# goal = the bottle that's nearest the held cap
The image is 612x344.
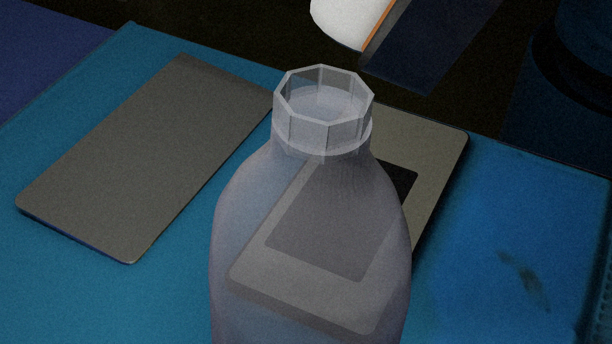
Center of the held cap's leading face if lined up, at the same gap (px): [332, 3]

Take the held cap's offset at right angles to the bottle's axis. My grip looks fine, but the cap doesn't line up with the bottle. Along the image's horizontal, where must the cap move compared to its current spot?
To the left of it.

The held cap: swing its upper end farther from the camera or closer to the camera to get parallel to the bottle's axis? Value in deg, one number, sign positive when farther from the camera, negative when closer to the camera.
-5

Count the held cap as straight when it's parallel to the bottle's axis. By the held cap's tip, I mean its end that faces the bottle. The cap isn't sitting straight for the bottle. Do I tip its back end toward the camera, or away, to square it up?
Toward

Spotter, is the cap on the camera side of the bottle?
Yes
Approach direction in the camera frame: [-0.06, 0.72, 0.69]
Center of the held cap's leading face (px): [377, 26]
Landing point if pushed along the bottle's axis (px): [364, 116]
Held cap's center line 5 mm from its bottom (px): [383, 5]
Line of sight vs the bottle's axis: 53 degrees
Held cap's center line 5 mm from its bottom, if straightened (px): [380, 5]

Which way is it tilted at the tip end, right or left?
left
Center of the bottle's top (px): [324, 93]
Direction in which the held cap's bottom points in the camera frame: [-0.20, 0.76, 0.62]
